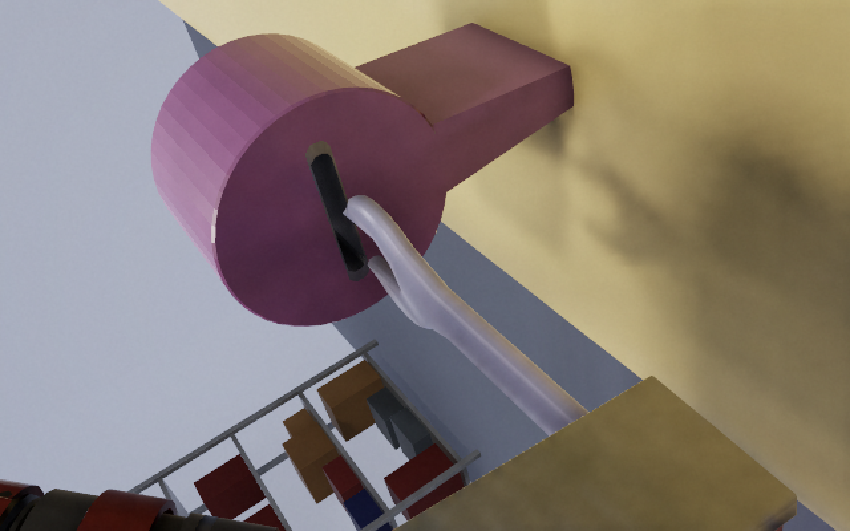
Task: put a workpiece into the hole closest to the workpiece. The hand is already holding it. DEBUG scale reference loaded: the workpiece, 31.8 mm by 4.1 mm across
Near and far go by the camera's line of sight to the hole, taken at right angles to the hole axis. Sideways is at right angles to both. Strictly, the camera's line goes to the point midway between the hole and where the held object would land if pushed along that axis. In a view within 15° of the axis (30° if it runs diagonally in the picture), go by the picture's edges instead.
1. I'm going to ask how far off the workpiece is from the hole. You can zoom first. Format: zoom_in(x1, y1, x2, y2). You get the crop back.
zoom_in(260, 60, 690, 490)
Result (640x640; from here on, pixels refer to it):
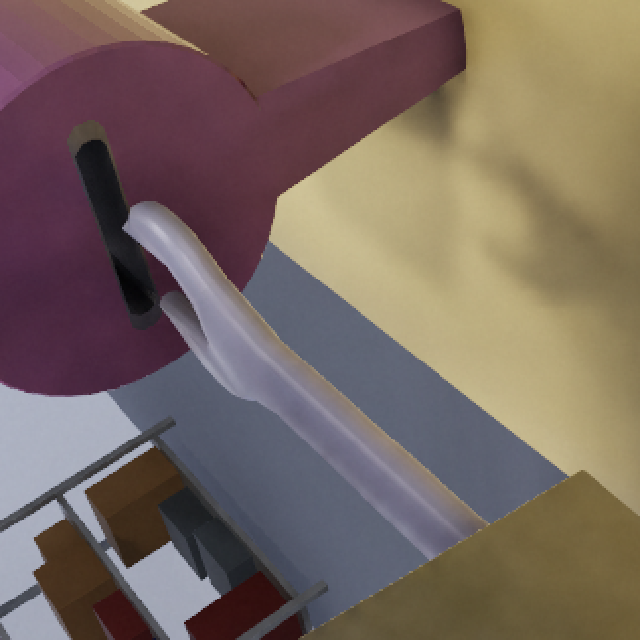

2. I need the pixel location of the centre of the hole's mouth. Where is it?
(118, 232)

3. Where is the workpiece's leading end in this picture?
(148, 256)

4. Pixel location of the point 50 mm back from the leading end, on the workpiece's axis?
(331, 427)

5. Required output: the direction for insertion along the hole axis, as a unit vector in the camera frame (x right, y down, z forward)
[-0.54, -0.47, 0.70]

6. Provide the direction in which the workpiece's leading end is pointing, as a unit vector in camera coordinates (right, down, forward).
[-0.49, -0.43, 0.76]

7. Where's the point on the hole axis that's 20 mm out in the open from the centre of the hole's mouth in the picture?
(186, 294)

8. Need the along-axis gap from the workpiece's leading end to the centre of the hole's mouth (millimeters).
3.7 mm

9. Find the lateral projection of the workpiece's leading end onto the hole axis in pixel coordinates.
(130, 242)

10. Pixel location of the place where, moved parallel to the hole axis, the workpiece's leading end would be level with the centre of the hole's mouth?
(136, 246)

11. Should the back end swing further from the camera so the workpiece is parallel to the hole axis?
yes

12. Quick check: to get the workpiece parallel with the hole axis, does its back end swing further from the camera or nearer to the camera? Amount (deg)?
further, 5 degrees

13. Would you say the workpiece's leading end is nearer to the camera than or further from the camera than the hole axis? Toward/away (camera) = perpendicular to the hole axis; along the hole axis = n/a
further

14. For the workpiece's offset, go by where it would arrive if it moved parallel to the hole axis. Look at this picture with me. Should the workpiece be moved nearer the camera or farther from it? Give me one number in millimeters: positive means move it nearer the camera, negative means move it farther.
+4.4 mm

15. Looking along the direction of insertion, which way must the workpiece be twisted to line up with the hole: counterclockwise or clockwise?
clockwise
